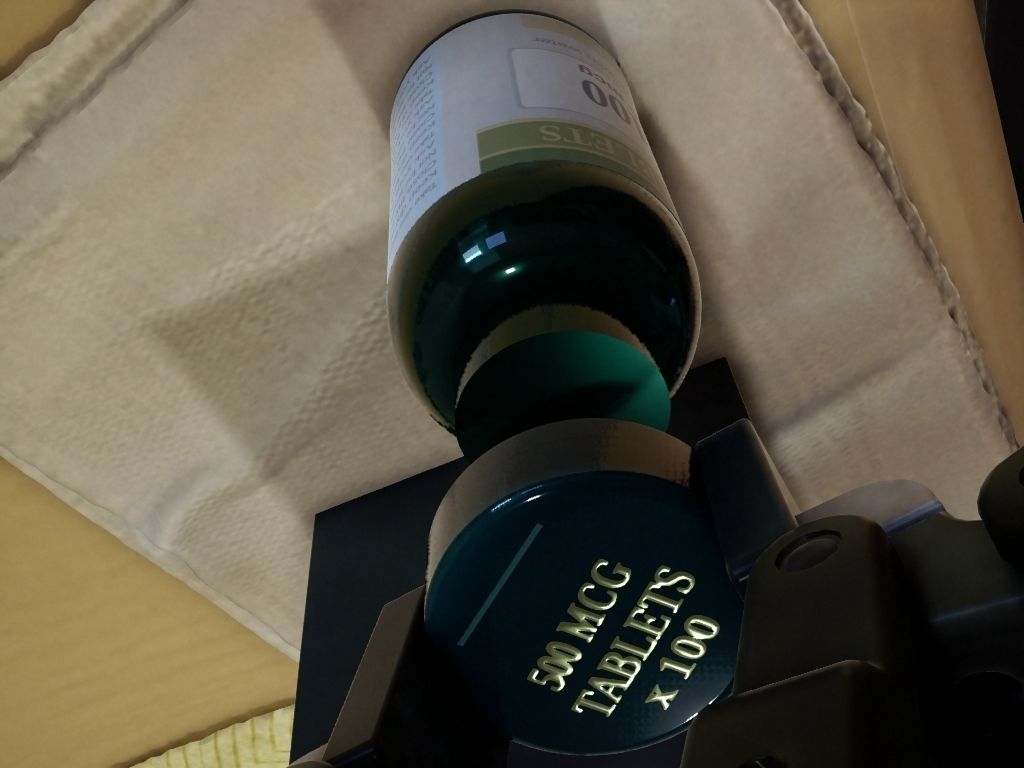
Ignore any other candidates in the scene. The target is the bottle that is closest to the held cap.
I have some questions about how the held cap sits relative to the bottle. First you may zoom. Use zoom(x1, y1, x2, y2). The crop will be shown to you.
zoom(380, 210, 910, 740)
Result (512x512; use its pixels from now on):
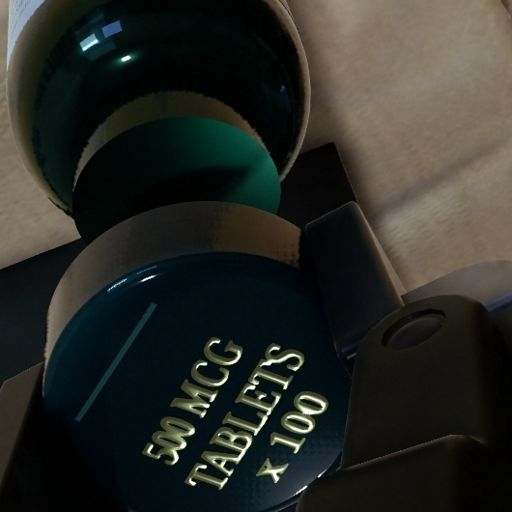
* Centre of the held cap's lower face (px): x=198, y=336
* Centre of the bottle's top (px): x=176, y=203
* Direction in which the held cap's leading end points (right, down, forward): [-0.03, -0.41, 0.91]
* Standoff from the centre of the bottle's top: 23.0 mm
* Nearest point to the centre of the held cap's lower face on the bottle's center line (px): x=196, y=317
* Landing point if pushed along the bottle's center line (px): x=179, y=221
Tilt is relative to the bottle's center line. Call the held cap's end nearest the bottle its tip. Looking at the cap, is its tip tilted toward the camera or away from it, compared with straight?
away
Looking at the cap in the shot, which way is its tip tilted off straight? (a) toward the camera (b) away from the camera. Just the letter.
b
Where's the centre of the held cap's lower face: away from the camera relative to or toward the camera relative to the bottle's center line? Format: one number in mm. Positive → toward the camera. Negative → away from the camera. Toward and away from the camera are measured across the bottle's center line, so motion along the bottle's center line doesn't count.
-3.6
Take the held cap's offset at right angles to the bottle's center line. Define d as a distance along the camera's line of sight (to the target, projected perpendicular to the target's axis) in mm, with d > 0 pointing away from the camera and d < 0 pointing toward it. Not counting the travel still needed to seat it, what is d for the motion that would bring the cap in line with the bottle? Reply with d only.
-3.6
